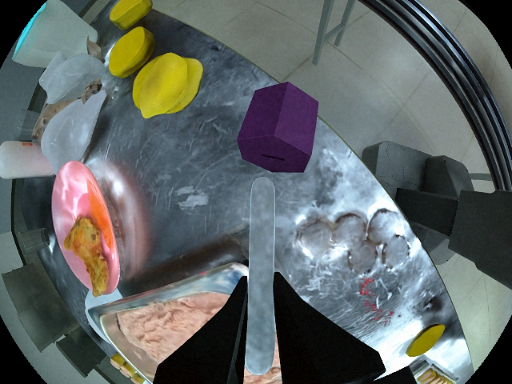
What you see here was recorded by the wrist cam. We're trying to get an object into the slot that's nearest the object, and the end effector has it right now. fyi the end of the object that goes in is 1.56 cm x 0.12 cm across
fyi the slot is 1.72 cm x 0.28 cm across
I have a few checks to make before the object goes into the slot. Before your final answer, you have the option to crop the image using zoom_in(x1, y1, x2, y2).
zoom_in(180, 140, 330, 290)
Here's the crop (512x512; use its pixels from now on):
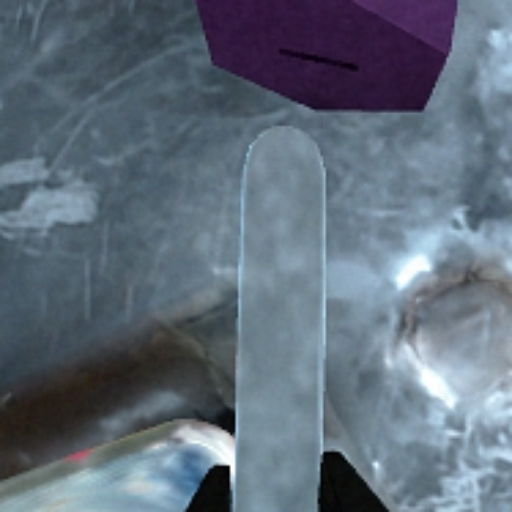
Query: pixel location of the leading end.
(284, 126)
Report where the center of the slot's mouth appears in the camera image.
(318, 59)
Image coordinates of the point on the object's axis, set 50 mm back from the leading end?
(279, 390)
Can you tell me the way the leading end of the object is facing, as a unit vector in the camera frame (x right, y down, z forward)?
[0.03, -0.95, 0.31]
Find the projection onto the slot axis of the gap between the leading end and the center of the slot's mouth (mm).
17.2 mm
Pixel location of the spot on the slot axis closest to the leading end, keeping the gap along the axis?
(298, 134)
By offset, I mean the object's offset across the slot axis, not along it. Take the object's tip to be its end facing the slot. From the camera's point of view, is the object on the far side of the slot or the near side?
The near side
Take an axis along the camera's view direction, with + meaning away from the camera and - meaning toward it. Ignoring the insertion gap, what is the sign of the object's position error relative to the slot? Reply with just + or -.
-
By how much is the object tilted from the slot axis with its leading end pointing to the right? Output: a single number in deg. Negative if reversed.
-13
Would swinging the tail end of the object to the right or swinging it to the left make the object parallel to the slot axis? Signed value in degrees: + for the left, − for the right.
13
